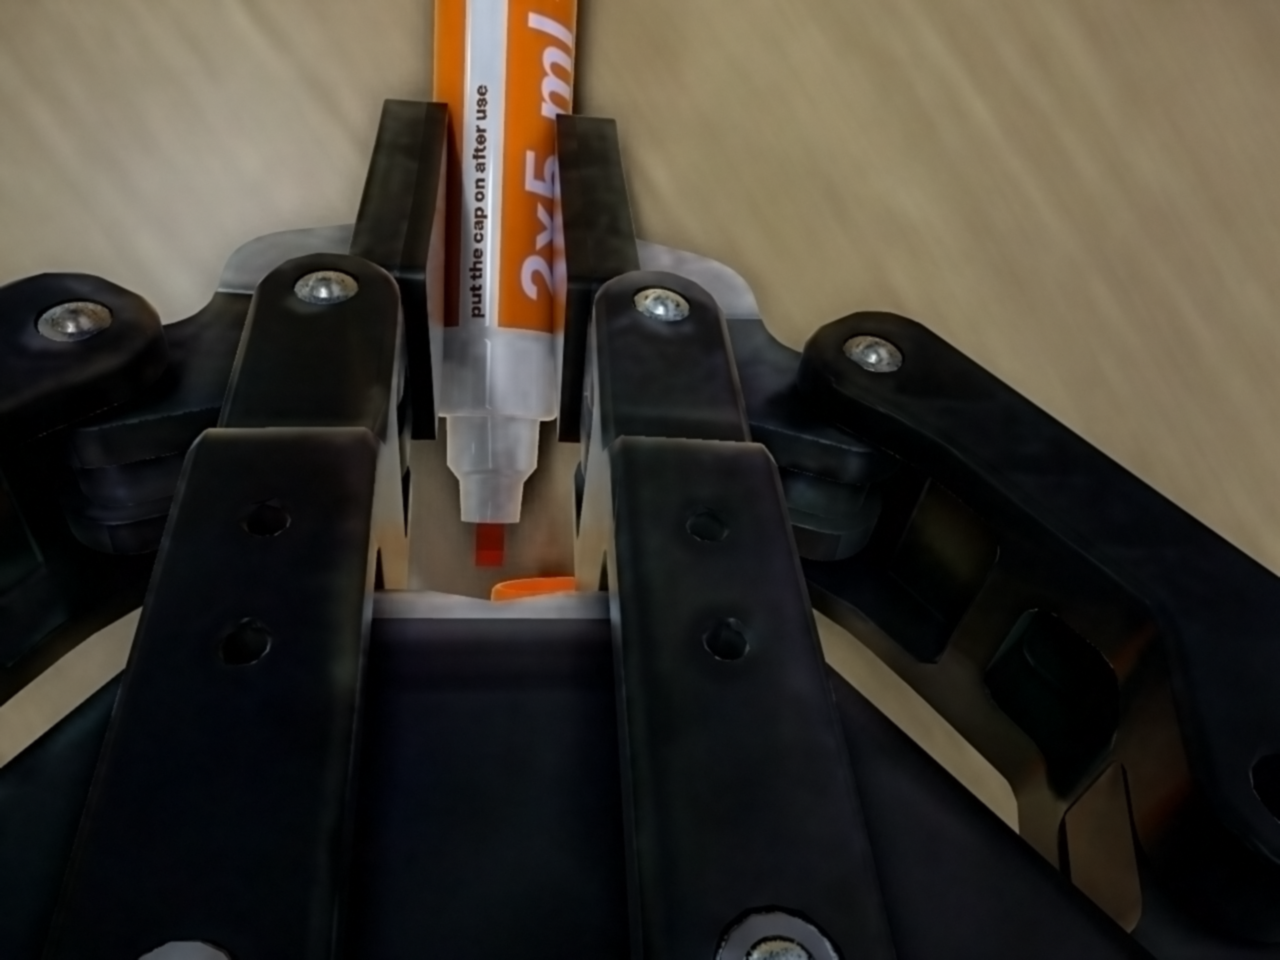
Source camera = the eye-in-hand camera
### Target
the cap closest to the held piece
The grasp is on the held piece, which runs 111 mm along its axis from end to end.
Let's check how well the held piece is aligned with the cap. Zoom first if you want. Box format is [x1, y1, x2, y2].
[390, 340, 720, 670]
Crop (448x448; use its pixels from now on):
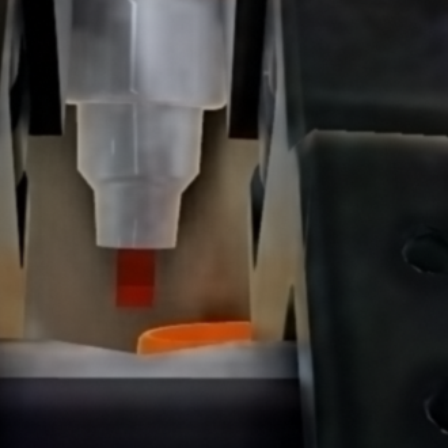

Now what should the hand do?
Swing the held piece's back end 3° to the left, pivoting on its leading end. Shift the held piece 8 mm to the right. Then guide it straight in.

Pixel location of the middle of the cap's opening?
(219, 332)

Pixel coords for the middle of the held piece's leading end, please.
(134, 308)

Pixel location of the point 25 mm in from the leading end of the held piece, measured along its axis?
(142, 42)

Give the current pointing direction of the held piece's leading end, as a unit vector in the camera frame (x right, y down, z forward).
[-0.04, 1.00, 0.02]

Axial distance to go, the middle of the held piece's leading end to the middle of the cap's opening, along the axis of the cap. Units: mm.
2 mm

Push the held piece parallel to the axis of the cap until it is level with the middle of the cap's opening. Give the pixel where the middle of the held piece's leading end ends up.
(134, 332)

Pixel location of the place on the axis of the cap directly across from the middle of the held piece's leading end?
(218, 307)
